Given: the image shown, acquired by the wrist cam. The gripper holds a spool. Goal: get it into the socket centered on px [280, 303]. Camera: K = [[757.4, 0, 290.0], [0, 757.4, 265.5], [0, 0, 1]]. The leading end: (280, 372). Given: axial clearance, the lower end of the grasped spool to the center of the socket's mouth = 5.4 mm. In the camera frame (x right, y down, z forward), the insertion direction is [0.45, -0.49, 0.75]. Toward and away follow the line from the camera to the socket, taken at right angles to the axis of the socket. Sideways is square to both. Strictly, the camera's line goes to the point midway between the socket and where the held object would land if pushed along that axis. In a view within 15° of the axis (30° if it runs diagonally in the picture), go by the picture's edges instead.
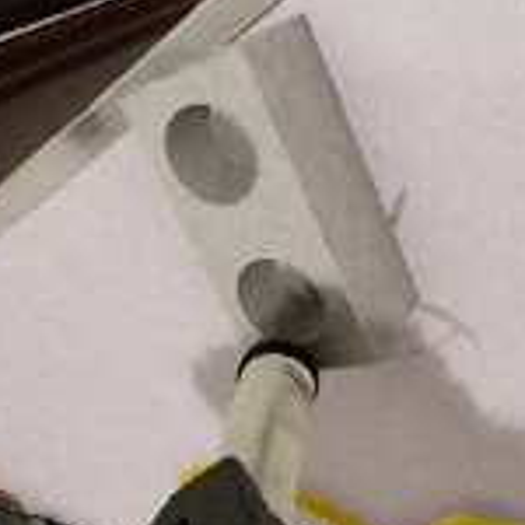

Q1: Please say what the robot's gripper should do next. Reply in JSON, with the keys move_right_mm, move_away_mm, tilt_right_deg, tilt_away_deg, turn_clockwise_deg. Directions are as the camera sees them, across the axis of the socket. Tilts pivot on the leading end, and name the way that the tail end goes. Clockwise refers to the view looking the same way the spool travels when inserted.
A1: {"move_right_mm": -9.8, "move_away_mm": -11.6, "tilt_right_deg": -15, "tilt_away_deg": 14, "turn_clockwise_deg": 0}
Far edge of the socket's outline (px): (258, 330)
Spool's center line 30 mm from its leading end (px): (259, 465)
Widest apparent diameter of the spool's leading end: 82 px
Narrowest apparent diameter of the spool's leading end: 66 px
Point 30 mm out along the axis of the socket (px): (208, 384)
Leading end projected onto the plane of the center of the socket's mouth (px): (290, 358)
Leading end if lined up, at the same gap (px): (268, 316)
